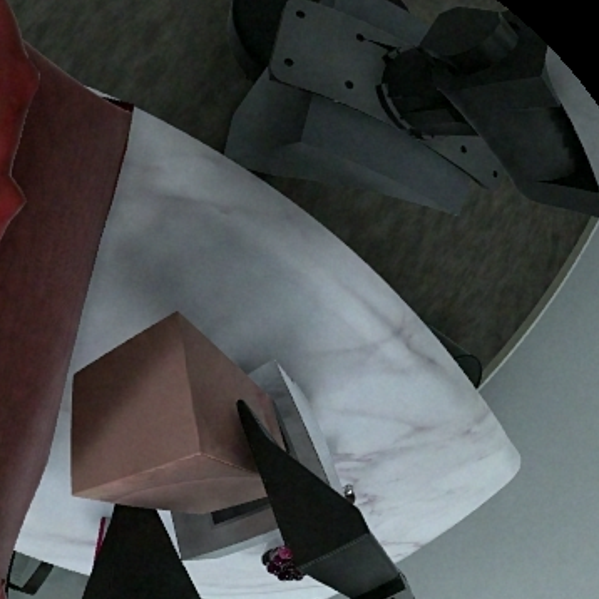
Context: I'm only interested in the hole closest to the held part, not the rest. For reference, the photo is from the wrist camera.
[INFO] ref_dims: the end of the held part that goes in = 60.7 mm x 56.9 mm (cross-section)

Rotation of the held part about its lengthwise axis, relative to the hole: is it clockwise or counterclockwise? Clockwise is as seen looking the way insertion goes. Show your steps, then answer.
Across its leading end, its midline runs from (227, 415) to (246, 502)
Matched to the hole, that would run from (223, 417) to (251, 501)
So it's rolled about 6° clockwise
Answer: Clockwise
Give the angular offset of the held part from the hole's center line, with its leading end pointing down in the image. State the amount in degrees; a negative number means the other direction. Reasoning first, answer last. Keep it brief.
Leading end at (236, 457)
50 mm back along its center line: (191, 437)
If it were straight, that would be at (190, 434)
The difference has a component of 2.3 px down in the image
At about 2.09 px/mm, that's 2.3 / 2.09 = 1.1 mm
Its back end leans asin(1.1 / 50) = 1° that way, so its leading end points up in the image
Answer: -1
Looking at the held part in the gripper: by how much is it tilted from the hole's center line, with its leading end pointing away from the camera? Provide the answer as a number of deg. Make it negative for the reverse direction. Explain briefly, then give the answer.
If it were straight, the held part would be seen about 29° from end-on
It's seen about 28° from end-on
Its back end leans 29 - 28 = 1° toward the camera, so its leading end points away from the camera
Answer: 1
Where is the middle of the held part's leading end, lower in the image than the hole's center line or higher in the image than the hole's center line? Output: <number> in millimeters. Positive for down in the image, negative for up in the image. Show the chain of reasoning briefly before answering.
Leading end at (236, 457), hole at (243, 465)
Gap along the axis ≈ 11.8 mm
Pushed straight in, it lands at (245, 461)
Its miss has a component of 4.7 px up in the image
Scale that way ≈ 1.59 px/mm
Offset = 4.7 / 1.59 = 3.0 mm
Answer: -3.0
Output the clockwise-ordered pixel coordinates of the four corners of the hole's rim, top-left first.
(193, 445), (271, 404), (304, 488), (214, 525)
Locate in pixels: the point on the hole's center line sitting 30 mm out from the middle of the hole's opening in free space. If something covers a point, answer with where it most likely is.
(220, 455)
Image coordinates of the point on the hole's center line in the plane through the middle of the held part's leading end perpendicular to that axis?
(235, 461)
